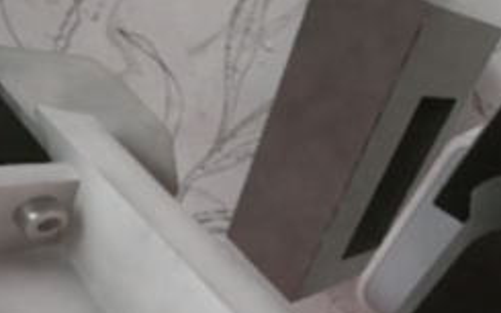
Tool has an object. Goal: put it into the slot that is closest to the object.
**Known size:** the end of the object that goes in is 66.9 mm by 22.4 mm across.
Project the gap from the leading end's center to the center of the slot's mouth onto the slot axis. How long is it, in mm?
18 mm

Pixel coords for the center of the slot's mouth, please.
[397, 182]

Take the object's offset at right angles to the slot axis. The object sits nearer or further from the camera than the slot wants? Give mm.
Nearer, 19 mm.

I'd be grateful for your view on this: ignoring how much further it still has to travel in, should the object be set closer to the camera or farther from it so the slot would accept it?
farther

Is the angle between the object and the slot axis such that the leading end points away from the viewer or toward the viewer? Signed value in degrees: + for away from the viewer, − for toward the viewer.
-13

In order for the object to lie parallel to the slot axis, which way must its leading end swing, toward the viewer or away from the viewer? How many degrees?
Away, 13 degrees

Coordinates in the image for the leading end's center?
[411, 208]

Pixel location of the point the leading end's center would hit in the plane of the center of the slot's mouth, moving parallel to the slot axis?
[371, 175]

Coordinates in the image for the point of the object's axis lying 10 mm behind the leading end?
[437, 228]

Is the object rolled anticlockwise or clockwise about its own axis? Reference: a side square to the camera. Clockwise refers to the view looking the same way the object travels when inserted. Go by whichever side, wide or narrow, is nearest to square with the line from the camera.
Anticlockwise

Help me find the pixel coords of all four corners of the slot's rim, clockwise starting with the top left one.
[422, 96], [458, 98], [378, 248], [339, 261]

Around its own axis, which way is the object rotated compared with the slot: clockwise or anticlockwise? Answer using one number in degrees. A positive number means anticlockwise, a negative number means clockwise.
-1

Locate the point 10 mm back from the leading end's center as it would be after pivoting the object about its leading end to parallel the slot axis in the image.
[435, 228]
